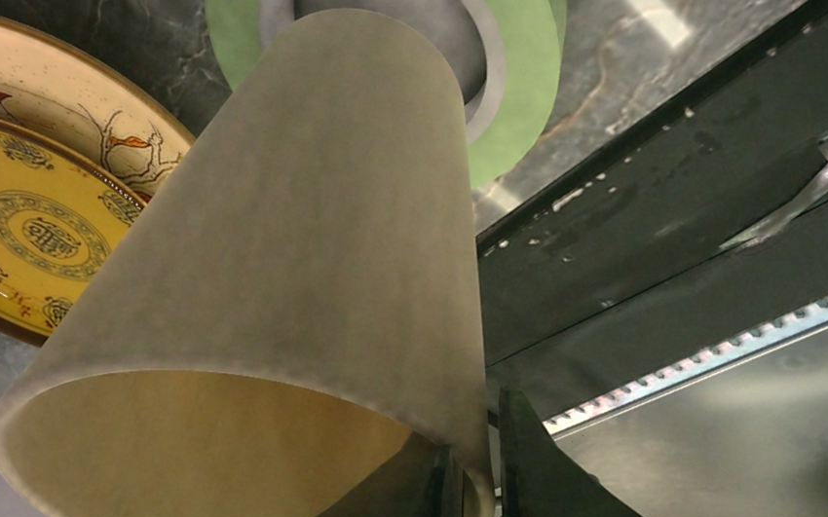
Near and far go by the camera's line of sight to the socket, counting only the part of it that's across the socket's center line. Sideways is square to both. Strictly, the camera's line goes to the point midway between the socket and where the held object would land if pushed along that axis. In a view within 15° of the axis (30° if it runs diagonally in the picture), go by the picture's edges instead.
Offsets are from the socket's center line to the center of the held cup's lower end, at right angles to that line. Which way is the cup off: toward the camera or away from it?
Away from the camera, 8.4 mm.
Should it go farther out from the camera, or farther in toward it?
Farther in toward the camera, 8.4 mm.
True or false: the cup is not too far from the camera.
False
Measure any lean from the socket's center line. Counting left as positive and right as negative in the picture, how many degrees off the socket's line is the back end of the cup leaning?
-5°
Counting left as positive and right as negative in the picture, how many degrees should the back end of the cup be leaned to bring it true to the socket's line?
5°
